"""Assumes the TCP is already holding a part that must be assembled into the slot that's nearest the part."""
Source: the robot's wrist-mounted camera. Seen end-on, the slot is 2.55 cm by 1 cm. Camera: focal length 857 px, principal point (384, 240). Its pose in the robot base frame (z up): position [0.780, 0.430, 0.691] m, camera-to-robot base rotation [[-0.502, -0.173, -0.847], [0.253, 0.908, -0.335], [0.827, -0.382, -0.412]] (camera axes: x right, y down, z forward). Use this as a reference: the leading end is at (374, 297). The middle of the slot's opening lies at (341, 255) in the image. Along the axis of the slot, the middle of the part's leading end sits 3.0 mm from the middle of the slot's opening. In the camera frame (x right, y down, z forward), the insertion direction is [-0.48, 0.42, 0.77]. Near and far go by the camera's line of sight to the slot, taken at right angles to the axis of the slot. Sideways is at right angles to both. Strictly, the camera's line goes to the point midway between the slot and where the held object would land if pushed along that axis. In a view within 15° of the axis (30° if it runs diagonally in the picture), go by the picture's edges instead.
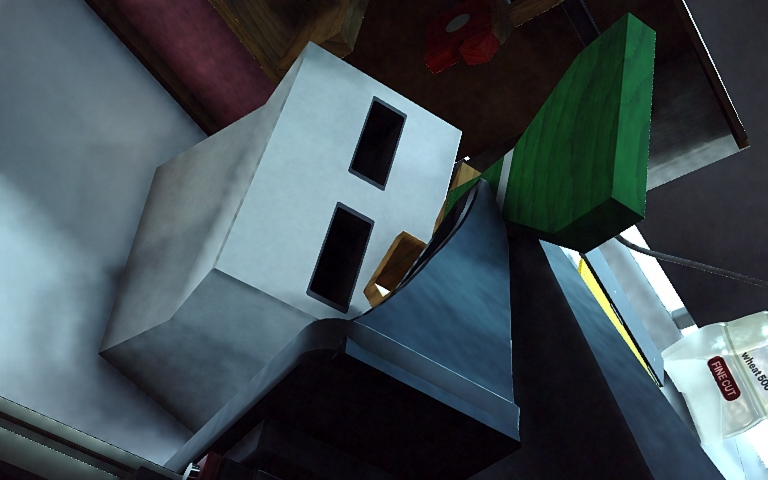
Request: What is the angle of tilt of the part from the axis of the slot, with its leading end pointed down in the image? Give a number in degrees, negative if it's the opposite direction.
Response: -1

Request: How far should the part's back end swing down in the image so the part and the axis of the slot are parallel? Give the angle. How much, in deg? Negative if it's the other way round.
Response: -1

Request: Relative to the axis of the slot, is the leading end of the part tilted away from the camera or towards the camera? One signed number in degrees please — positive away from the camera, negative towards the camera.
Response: -1

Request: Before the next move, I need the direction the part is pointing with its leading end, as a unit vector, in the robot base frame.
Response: [-0.46, 0.00, -0.89]

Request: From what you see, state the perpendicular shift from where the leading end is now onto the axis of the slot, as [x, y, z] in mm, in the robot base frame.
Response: [3.6, -12.5, -2.0]

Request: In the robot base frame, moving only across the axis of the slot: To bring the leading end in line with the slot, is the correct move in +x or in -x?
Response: +x

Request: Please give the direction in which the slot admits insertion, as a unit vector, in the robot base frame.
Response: [-0.48, 0.00, -0.88]
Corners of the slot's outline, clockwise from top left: (337, 206), (371, 224), (346, 308), (309, 289)
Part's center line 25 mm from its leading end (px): (432, 255)
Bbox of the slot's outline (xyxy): [309, 206, 371, 308]
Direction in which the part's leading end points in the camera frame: [-0.51, 0.42, 0.75]
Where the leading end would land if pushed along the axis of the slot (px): (369, 302)
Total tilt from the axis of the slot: 2°
